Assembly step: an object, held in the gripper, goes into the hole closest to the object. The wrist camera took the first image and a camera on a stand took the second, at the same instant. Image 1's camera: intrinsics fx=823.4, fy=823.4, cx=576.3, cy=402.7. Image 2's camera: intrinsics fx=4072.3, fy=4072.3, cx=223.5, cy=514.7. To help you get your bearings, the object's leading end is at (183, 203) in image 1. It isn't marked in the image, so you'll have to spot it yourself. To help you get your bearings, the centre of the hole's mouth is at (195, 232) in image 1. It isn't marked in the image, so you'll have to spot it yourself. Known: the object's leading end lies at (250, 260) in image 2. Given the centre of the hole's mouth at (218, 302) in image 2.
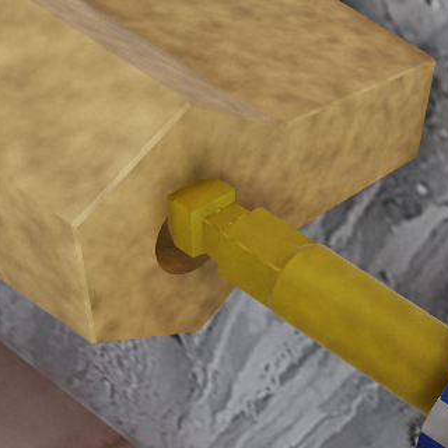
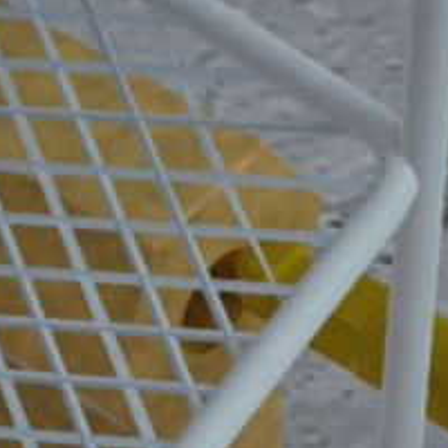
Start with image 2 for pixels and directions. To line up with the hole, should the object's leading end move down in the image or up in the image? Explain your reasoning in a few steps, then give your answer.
Leading end at (250, 260), hole at (218, 302)
Gap along the axis ≈ 0.1 mm
Pushed straight in, it lands at (250, 260)
Its miss has a component of 52.2 px up in the image
Scale that way ≈ 8.06 px/mm
Offset = 52.2 / 8.06 = 6.5 mm
Answer: down
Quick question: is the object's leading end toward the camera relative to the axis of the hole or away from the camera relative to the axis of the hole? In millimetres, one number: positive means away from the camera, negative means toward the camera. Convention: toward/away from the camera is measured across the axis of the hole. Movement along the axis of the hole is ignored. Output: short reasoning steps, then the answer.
Image 2: leading end at (250, 260), hole at (218, 302)
Image 1: leading end at (183, 203), hole at (195, 232)
Let g be the gap along the axis, d the offset away from image 2's camera, and s the offset downward in image 2
s ≈ -6.5 mm
In image 2 it looks 1.0 mm out along the axis: 0.89 g + 0.45 d = 1.0
In image 1 it looks -2.5 mm across the axis (down is positive): -1.0 d + 0.07 s = -2.5
Solving: g = 0.1 mm, d = 2.0 mm
Answer: 2.0
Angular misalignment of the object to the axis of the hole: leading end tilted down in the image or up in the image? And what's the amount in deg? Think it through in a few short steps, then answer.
Leading end at (250, 260)
20 mm back along its center line: (377, 333)
If it were straight, that would be at (378, 331)
The difference has a component of 2.5 px down in the image
At about 8.19 px/mm, that's 2.5 / 8.19 = 0.3 mm
Its tail end leans asin(0.3 / 20) = 1° that way, so its leading end points up in the image
Answer: 1° up
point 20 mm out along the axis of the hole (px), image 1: (299, 301)
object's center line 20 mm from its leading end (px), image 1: (294, 276)
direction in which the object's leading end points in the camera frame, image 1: [-0.83, -0.54, 0.11]
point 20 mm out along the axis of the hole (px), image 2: (346, 374)
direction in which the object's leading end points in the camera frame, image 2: [-0.77, -0.48, 0.42]
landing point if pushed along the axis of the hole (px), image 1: (183, 203)
